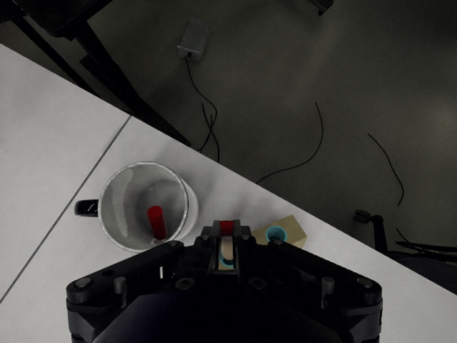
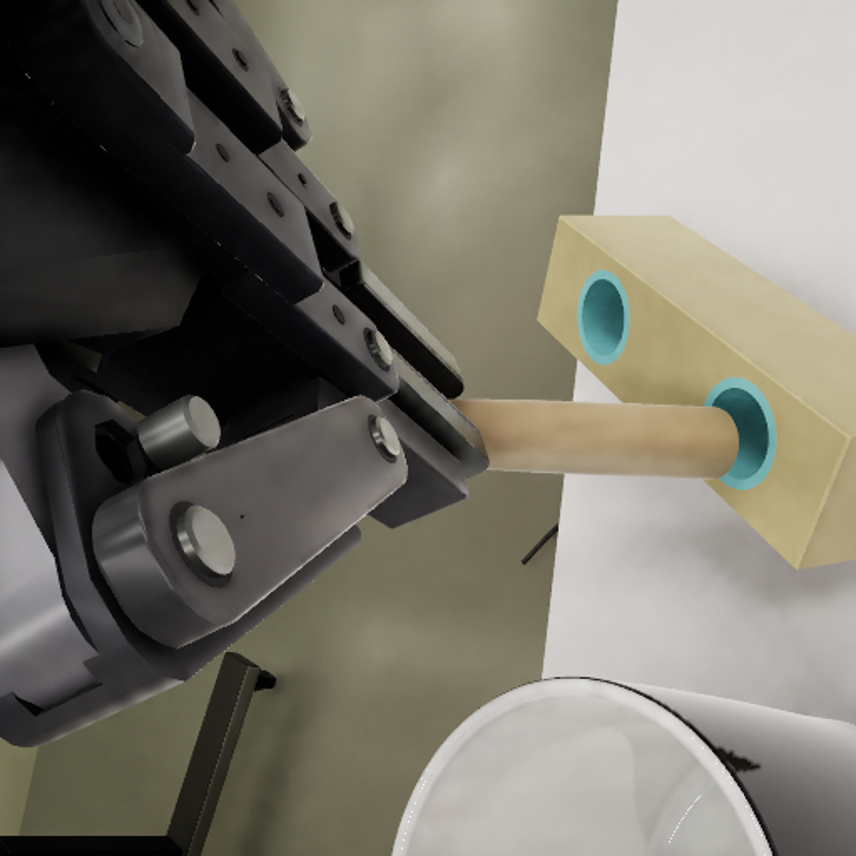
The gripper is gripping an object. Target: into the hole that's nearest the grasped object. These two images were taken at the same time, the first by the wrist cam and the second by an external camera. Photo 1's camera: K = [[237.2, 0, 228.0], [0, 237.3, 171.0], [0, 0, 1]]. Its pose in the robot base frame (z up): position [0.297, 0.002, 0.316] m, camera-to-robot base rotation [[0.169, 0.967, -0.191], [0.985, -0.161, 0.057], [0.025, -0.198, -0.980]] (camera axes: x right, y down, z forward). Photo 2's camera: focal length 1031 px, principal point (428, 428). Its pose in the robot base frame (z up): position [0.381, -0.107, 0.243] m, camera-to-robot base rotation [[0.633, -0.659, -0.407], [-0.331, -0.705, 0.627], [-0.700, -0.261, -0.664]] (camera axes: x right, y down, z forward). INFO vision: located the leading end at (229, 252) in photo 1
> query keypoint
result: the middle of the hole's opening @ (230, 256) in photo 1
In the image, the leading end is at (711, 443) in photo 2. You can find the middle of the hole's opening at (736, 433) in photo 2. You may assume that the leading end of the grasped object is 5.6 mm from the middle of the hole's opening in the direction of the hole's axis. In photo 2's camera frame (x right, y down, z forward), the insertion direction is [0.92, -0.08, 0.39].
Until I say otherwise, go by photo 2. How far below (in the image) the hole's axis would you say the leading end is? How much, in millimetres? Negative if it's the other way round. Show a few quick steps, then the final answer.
Leading end at (711, 443), hole at (736, 433)
Gap along the axis ≈ 5.6 mm
Pushed straight in, it lands at (733, 440)
Its miss has a component of 6.7 px toward the bottom of the picture
Scale that way ≈ 4.89 px/mm
Offset = 6.7 / 4.89 = 1.4 mm
Final answer: 1.4

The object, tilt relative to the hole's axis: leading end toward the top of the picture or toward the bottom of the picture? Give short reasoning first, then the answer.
Leading end at (711, 443)
50 mm back along its center line: (506, 435)
If it were straight, that would be at (492, 467)
The difference has a component of 29.8 px toward the top of the picture
At about 5.5 px/mm, that's 29.8 / 5.5 = 5.4 mm
Its rear end leans asin(5.4 / 50) = 6° that way, so its leading end points toward the bottom of the picture
Final answer: down

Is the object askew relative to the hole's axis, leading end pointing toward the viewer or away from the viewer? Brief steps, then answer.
If it were straight, the object would be seen about 52° from end-on
It's seen about 45° from end-on
Its rear end leans 52 - 45 = 7° toward the viewer, so its leading end points away from the viewer
Final answer: away
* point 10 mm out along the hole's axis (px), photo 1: (229, 252)
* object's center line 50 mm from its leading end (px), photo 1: (228, 239)
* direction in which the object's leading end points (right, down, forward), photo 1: [0.03, 0.51, 0.86]
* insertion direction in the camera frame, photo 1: [0.06, 0.63, 0.77]
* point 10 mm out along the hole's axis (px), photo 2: (696, 437)
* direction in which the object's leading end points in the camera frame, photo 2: [0.87, 0.04, 0.49]
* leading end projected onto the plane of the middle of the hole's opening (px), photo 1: (229, 254)
